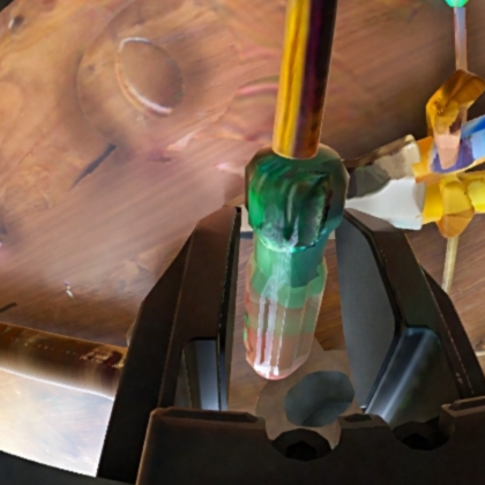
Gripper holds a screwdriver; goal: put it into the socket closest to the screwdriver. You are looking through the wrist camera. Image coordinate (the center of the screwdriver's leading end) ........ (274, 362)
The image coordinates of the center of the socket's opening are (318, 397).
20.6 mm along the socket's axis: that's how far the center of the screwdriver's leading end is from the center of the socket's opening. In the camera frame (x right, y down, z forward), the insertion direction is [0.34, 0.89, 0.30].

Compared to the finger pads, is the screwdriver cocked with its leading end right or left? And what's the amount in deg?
left, 1 degree
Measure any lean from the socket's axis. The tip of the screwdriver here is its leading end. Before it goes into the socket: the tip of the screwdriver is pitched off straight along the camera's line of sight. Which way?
Away from the lens
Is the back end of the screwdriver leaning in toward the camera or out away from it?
toward
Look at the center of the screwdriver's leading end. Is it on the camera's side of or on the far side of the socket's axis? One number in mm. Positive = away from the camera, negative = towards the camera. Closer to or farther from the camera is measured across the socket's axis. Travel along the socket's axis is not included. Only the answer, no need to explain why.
+6.7
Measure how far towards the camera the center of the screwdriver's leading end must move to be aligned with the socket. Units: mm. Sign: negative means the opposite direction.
+6.7
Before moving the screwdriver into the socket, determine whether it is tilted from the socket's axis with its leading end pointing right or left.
left
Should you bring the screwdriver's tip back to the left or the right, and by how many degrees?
The right, 19°
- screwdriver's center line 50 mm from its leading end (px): (289, 259)
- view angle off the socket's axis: 40 degrees
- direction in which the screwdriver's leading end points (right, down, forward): [-0.05, 0.88, 0.48]
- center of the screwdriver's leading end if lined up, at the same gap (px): (303, 363)
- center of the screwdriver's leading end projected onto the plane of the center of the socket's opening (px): (291, 396)
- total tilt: 25 degrees
